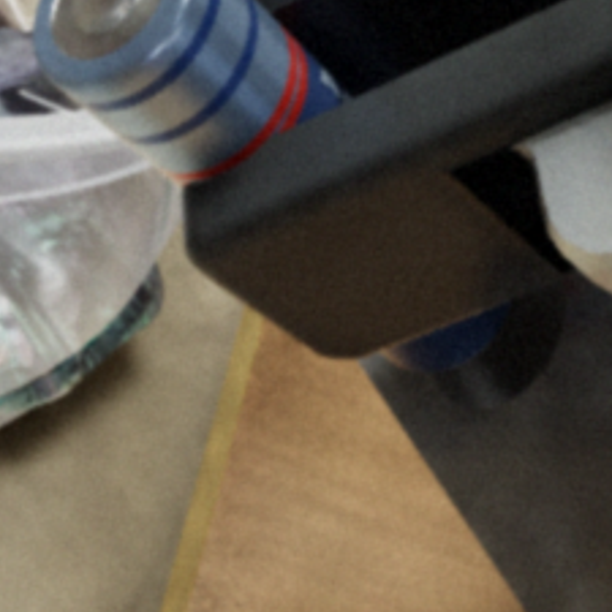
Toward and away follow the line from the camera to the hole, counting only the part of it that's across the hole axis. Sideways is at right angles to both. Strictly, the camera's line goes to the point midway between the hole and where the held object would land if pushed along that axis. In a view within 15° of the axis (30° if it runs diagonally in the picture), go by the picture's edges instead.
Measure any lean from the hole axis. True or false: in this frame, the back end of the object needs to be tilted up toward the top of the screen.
False

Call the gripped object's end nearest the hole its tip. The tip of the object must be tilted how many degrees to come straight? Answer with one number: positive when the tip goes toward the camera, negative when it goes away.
+8°

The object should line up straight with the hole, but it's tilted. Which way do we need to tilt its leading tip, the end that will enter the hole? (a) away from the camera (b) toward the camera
b

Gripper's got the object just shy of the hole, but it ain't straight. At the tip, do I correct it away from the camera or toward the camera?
Toward

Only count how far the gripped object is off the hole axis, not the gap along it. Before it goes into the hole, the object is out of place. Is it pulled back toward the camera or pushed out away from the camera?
Pushed out

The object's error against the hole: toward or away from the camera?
Away

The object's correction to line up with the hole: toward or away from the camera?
Toward
